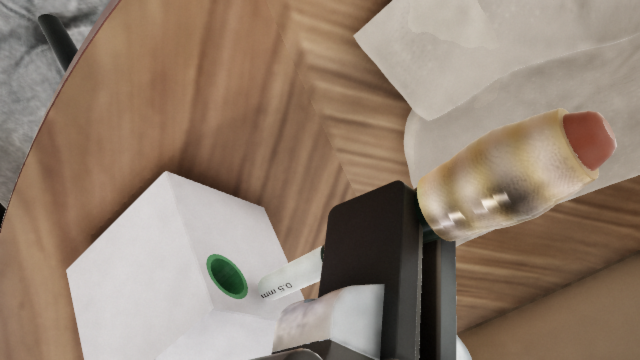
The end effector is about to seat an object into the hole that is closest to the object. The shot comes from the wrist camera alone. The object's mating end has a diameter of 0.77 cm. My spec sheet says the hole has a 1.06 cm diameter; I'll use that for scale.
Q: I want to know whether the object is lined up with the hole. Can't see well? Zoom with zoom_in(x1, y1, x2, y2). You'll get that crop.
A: zoom_in(200, 200, 360, 360)
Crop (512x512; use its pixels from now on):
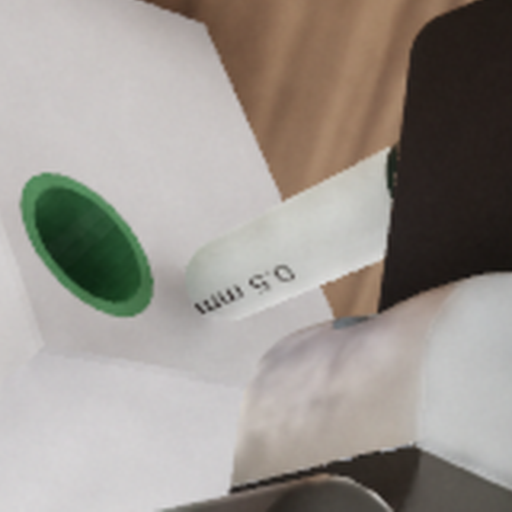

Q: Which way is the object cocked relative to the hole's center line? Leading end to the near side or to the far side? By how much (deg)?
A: far side, 16 degrees

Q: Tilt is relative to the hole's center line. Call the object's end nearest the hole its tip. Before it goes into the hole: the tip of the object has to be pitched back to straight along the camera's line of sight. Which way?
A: Toward the lens

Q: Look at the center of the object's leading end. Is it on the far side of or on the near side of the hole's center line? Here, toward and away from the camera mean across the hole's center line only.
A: far side

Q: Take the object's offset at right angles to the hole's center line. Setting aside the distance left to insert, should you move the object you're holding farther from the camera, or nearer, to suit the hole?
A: Nearer

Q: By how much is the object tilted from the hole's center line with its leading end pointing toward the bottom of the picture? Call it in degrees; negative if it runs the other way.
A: -11

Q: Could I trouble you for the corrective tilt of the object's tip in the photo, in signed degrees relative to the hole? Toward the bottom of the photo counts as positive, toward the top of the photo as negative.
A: +11°

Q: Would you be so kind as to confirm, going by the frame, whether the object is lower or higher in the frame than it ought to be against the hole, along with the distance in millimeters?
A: Lower, 8.5 mm

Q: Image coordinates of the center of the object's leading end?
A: x=205, y=288

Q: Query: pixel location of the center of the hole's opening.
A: x=88, y=244

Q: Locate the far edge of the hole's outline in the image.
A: x=115, y=222

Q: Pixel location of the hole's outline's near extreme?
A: x=58, y=267

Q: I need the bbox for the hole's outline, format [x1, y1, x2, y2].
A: [33, 186, 140, 302]

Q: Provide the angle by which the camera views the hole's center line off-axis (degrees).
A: 60 degrees

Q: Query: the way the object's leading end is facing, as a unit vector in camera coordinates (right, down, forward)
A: [-0.71, 0.41, 0.57]

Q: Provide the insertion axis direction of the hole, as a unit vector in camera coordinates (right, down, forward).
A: [-0.71, 0.63, 0.33]

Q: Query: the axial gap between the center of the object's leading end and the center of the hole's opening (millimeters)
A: 1.7 mm

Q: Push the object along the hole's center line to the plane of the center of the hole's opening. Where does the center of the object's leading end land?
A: x=191, y=300
